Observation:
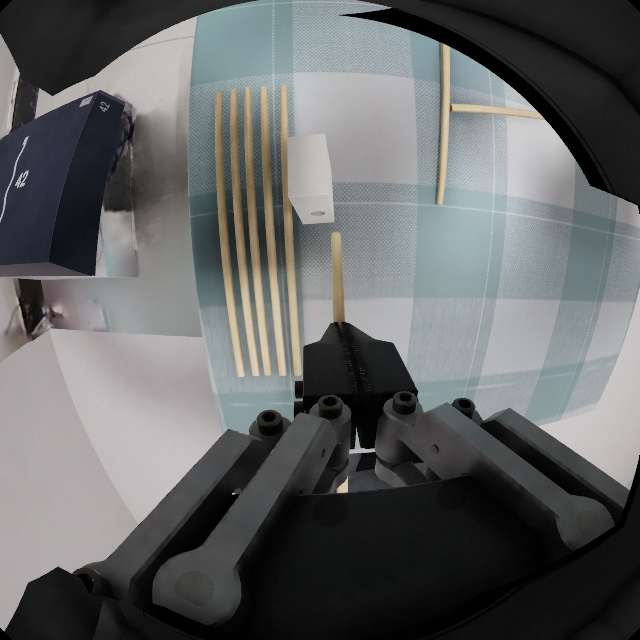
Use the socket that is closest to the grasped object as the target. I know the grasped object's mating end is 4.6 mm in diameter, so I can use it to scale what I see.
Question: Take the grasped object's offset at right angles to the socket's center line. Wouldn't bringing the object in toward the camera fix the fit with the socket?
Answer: No

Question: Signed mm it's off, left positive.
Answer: -7.4 mm

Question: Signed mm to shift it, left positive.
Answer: 7.4 mm

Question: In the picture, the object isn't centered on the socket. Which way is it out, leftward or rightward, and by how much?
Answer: Rightward, 7.4 mm
